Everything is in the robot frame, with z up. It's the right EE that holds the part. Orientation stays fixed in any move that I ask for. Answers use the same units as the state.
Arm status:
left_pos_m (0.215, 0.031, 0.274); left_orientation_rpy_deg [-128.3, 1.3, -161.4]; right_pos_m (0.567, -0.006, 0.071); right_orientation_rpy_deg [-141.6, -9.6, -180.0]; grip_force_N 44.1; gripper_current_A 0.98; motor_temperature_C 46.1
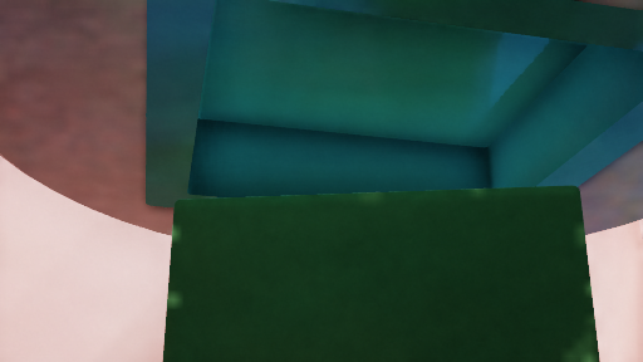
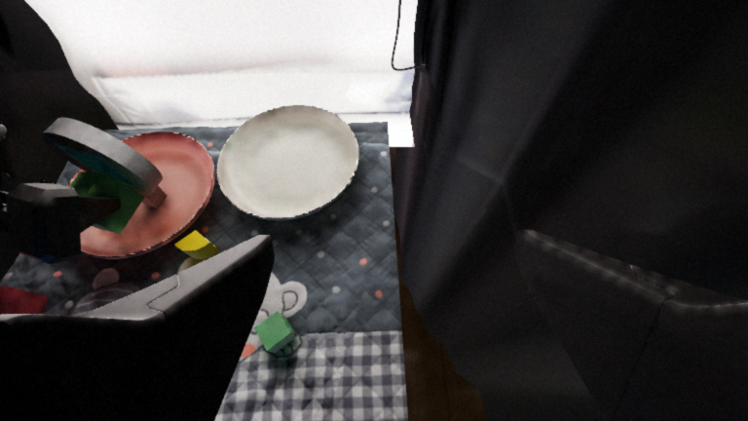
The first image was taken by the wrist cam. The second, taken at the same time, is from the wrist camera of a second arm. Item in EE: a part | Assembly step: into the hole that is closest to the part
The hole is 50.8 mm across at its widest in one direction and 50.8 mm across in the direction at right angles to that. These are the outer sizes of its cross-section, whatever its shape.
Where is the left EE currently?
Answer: (0.215, 0.031, 0.274)
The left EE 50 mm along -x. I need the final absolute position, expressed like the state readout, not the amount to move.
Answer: (0.165, 0.031, 0.274)
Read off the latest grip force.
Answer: 44.1 N
